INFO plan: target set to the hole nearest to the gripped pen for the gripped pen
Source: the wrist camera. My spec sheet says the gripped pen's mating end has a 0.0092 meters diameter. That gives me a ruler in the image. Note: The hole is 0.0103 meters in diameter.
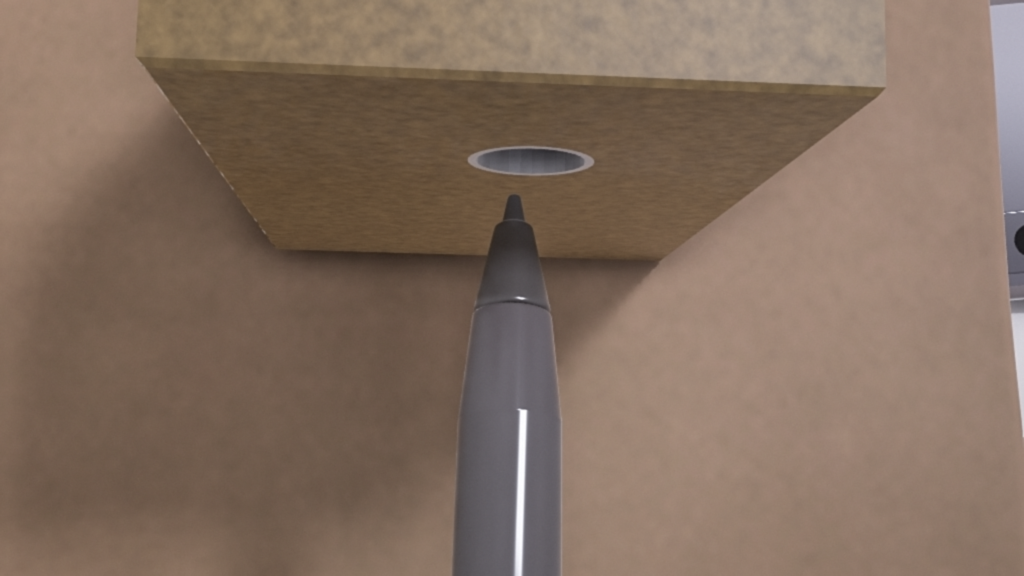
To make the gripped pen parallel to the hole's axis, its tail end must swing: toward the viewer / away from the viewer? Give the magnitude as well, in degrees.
away, 13°
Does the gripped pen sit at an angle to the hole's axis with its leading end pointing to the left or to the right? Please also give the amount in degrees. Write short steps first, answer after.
Leading end at [514, 193]
30 mm back along its center line: [508, 512]
If it were straight, that would be at [508, 517]
The difference has a component of 0.4 px to the right
At about 11.29 px/mm, that's 0.4 / 11.29 = 0.0 mm
Its tail end leans asin(0.0 / 30) = 0° that way
So: 0°
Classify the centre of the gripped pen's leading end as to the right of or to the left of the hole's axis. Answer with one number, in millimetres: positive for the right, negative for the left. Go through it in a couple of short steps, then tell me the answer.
Leading end at [514, 193], hole at [530, 161]
Gap along the axis ≈ 3.1 mm
Pushed straight in, it lands at [514, 161]
Its miss has a component of 15.9 px to the left
Scale that way ≈ 10.57 px/mm
Offset = 15.9 / 10.57 = 1.5 mm
So: -1.5
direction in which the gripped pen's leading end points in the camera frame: [0.02, -0.94, 0.34]
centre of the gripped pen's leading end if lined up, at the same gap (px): [530, 194]
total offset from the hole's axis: 1.5 mm
